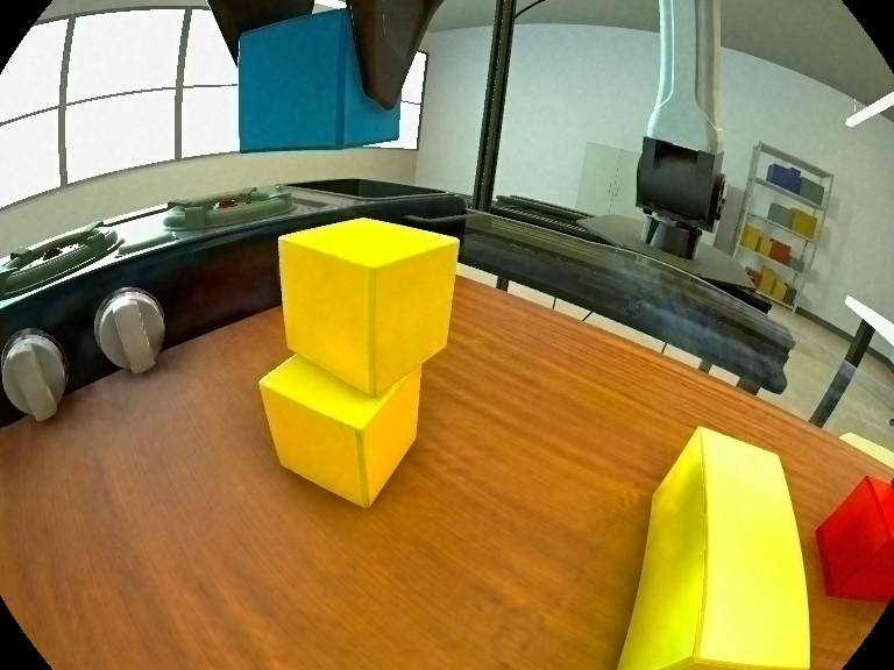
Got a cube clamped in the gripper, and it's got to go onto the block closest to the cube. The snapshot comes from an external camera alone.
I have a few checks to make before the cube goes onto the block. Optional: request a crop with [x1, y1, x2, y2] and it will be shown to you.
[200, 0, 560, 360]
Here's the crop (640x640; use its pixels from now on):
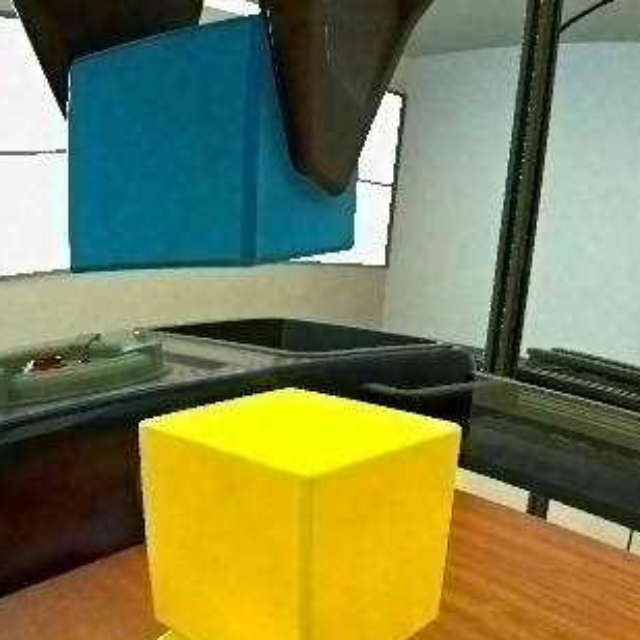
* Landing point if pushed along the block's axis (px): (212, 396)

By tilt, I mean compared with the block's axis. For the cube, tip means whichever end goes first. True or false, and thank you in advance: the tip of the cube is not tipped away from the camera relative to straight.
False

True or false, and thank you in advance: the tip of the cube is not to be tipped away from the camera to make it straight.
True
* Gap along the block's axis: 20.0 mm
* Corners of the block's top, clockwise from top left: (131, 421), (291, 385), (465, 423), (312, 473)
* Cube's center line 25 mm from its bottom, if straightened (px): (229, 84)

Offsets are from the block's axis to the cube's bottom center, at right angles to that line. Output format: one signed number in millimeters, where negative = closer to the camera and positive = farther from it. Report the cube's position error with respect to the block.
14.2
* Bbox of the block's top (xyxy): [131, 385, 465, 473]
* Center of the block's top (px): (299, 418)
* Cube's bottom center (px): (215, 256)
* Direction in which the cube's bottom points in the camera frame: [-0.08, 0.82, 0.57]
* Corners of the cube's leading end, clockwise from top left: (65, 275), (192, 249), (356, 250), (250, 269)

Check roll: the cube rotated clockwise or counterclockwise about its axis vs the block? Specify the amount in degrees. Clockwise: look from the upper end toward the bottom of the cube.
Counterclockwise, 15°
